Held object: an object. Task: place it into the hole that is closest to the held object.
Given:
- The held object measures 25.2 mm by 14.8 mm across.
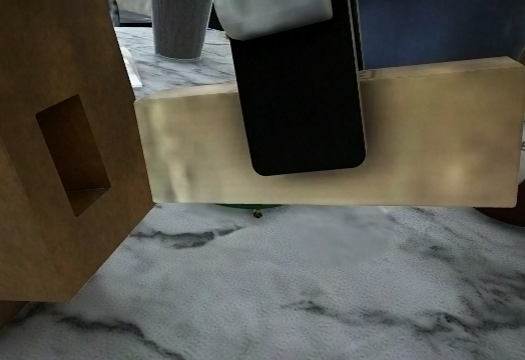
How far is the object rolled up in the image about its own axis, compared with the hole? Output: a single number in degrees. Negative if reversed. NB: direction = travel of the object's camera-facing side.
4

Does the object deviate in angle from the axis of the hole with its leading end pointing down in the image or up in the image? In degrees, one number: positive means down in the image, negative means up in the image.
-4

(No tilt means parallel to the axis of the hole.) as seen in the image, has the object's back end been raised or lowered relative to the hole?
it's been lowered.

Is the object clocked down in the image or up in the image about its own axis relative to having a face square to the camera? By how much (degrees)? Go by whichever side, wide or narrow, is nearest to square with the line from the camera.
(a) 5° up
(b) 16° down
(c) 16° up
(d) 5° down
b

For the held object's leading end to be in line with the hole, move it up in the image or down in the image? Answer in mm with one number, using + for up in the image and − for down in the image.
0.3

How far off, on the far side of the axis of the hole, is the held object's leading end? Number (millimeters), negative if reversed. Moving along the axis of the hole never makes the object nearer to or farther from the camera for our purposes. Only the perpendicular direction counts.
-2.2

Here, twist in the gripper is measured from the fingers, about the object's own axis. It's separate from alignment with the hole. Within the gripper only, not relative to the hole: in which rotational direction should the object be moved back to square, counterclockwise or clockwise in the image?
Clockwise

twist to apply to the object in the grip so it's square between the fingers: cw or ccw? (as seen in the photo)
cw

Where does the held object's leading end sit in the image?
[156, 145]

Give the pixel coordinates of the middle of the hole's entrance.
[77, 154]

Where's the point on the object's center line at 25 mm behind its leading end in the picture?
[253, 141]

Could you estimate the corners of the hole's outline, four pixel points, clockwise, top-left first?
[34, 114], [78, 93], [111, 187], [76, 218]

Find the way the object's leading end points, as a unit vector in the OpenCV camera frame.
[-0.92, 0.01, 0.39]

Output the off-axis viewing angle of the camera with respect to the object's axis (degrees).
61

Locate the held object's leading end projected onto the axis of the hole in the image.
[160, 143]

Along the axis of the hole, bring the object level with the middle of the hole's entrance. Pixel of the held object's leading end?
[72, 156]
